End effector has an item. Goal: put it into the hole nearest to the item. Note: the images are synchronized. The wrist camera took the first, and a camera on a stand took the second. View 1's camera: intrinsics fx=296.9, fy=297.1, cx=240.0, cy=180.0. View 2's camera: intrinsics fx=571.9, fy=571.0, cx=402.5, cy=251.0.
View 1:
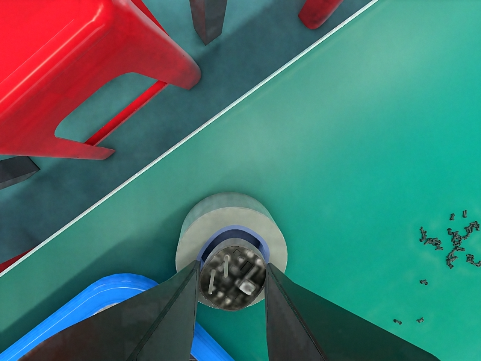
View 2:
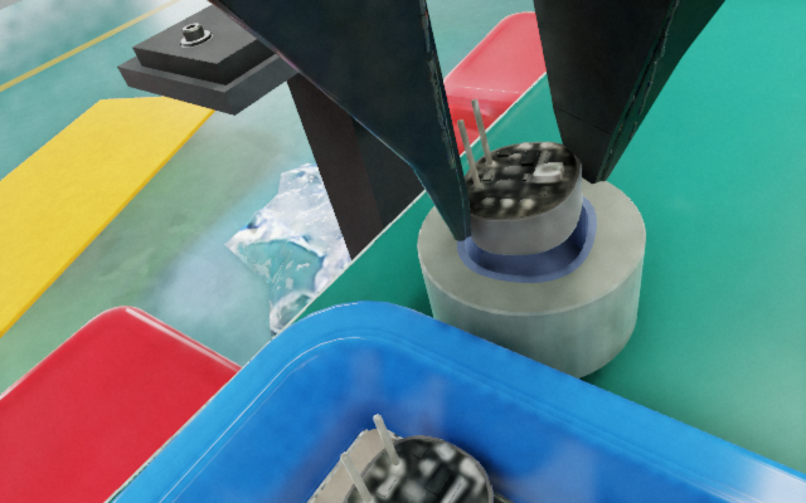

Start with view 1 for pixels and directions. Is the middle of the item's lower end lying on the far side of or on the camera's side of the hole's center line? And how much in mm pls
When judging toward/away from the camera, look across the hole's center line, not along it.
far side, 0.6 mm
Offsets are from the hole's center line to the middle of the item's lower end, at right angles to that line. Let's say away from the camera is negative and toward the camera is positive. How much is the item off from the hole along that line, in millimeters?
-0.6 mm
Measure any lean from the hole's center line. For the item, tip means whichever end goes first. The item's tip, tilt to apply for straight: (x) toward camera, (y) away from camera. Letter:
x
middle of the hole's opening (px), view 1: (232, 261)
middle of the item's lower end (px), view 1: (233, 267)
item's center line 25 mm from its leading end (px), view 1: (233, 298)
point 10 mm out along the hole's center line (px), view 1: (234, 272)
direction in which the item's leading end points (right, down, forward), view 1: [-0.02, -0.14, 0.99]
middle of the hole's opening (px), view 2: (526, 229)
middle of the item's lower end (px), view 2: (526, 216)
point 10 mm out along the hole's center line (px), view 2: (523, 193)
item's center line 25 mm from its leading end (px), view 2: (504, 115)
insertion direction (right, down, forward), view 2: [0.20, 0.72, 0.66]
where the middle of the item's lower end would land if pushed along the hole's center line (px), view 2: (526, 230)
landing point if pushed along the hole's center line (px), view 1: (232, 262)
